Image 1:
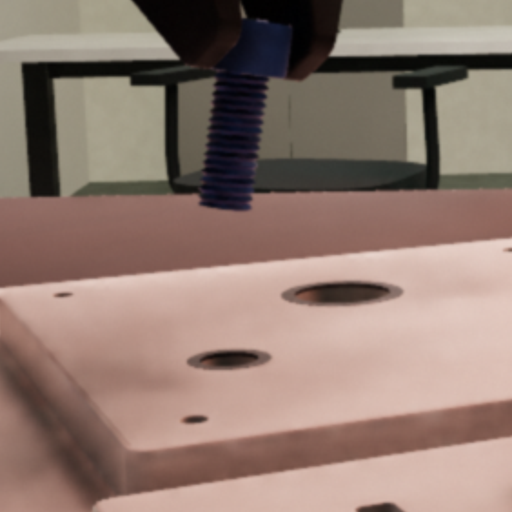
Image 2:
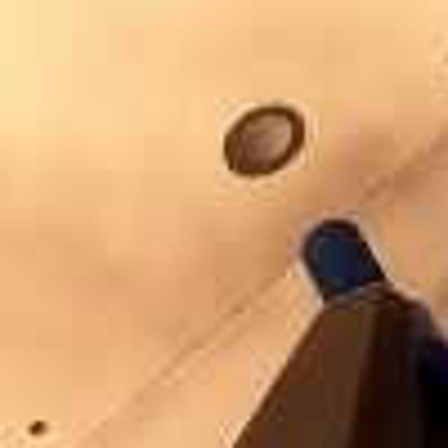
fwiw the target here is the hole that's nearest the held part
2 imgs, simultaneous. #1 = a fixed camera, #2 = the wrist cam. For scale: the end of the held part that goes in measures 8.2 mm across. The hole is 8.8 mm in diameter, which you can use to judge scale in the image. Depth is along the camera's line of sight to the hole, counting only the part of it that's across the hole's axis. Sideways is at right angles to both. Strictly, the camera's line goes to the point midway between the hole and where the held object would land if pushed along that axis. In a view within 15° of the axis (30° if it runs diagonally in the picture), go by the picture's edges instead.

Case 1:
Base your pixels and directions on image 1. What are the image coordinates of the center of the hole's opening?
[229, 359]
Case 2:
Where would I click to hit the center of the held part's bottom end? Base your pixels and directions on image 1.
[224, 206]
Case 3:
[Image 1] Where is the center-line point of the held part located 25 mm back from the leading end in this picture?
[245, 38]
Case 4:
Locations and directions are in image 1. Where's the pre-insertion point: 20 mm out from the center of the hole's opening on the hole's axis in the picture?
[223, 228]
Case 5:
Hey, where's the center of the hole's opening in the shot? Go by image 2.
[264, 142]
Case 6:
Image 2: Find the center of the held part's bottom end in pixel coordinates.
[330, 244]
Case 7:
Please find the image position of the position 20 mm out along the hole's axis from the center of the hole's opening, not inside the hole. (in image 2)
[319, 231]
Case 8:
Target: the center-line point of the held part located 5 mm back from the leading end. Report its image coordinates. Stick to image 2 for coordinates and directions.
[342, 267]
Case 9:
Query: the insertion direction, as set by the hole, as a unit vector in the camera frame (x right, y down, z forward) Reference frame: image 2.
[-0.41, -0.57, 0.71]
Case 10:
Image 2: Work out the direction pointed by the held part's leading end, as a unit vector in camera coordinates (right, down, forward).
[-0.32, -0.48, 0.82]
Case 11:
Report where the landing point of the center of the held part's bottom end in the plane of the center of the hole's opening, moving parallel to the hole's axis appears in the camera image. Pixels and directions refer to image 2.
[265, 140]
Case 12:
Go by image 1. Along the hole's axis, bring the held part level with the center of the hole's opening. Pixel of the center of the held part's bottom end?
[231, 359]
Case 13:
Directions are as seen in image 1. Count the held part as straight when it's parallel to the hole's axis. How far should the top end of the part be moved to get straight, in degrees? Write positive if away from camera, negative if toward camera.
-3°
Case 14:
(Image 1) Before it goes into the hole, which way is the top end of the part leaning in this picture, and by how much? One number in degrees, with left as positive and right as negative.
-10°
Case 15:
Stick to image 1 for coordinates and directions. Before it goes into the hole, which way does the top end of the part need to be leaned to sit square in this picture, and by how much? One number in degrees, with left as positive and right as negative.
10°
